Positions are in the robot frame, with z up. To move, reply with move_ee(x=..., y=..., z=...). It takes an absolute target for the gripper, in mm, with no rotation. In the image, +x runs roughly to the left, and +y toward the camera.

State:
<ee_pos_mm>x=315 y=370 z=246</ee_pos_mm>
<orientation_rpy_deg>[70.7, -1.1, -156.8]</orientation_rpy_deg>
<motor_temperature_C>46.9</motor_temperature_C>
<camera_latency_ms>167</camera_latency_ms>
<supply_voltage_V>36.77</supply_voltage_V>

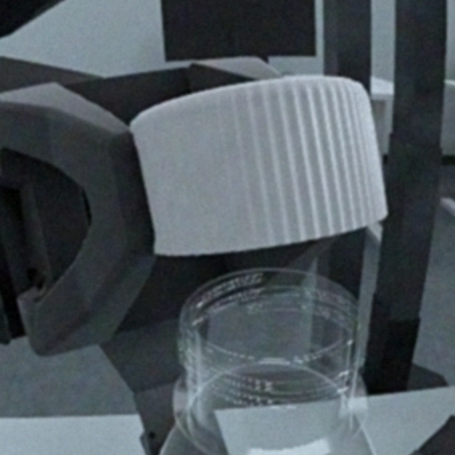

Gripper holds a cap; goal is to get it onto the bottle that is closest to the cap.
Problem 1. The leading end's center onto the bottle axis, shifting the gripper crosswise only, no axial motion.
move_ee(x=314, y=368, z=246)
